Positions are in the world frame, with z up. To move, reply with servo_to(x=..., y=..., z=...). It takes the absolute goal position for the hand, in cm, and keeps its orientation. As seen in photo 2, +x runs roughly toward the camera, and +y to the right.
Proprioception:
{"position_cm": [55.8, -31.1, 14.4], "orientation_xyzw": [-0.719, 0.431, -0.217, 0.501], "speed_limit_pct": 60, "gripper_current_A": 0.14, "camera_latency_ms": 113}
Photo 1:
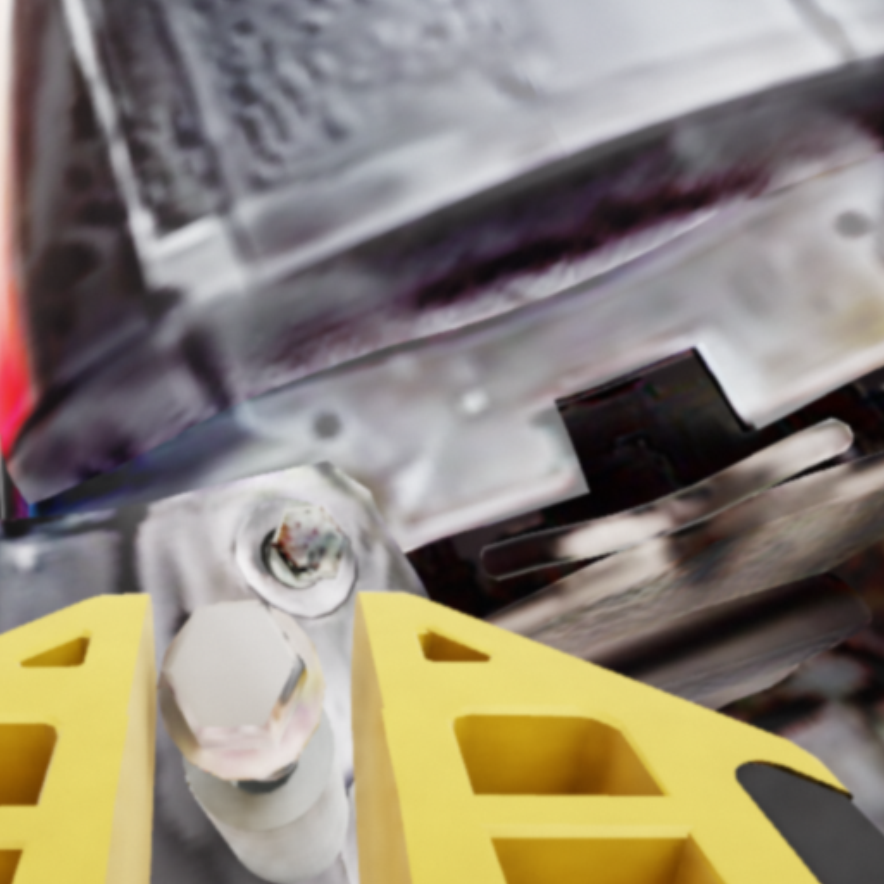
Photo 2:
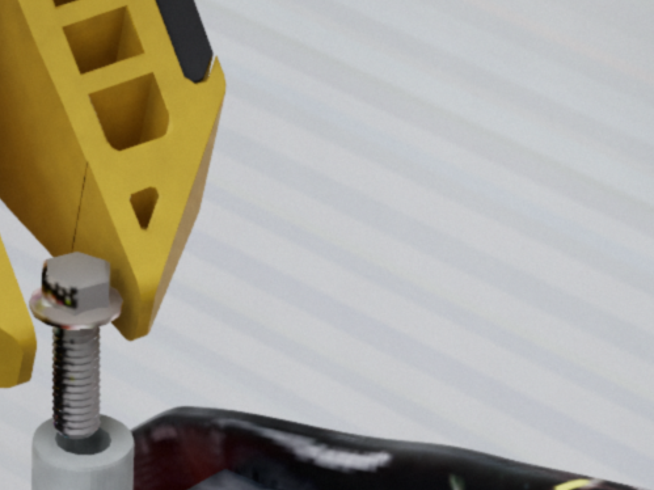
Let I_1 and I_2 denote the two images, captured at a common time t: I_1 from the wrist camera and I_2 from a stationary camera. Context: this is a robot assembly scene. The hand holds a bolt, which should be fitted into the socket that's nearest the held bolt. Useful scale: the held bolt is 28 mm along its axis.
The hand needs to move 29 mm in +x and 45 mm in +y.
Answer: servo_to(x=58.7, y=-26.6, z=14.4)
